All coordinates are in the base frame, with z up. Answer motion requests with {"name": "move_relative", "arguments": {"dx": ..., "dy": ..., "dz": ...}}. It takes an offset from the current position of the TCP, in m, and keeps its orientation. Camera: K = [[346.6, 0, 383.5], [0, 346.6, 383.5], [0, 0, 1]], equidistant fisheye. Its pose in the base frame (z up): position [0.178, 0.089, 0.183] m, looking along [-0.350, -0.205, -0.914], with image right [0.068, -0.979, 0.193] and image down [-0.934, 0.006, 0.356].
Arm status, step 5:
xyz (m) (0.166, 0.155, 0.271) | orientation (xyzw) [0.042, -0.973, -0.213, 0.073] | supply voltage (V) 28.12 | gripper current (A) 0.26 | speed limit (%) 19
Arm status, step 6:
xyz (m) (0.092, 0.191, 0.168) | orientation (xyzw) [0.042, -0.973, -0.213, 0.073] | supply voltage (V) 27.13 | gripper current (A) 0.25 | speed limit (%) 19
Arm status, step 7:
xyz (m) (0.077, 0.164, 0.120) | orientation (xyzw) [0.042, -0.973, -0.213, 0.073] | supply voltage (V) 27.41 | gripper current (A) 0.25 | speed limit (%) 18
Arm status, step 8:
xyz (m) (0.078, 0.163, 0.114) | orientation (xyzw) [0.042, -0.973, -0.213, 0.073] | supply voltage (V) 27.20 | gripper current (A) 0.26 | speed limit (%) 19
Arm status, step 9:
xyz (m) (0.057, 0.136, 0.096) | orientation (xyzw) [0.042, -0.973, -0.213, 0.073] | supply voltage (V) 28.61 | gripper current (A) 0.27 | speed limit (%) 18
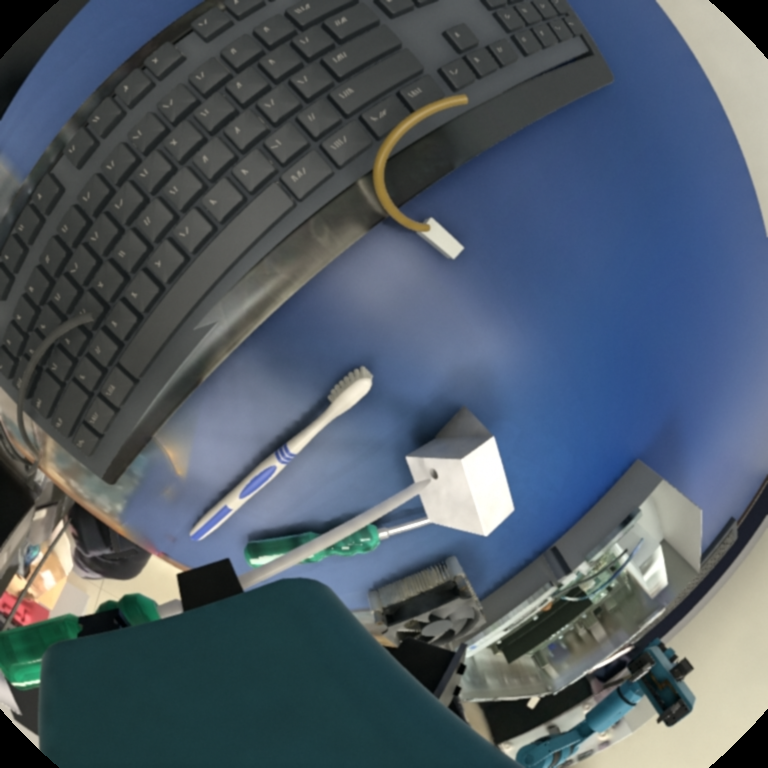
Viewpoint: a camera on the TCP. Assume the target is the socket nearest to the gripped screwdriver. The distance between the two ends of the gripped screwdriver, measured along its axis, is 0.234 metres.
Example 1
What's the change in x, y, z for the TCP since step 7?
(-0.020, -0.028, -0.024)
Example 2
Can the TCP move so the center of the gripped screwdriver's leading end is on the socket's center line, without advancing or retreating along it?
{"name": "move_relative", "arguments": {"dx": 0.005, "dy": 0.000, "dz": 0.002}}
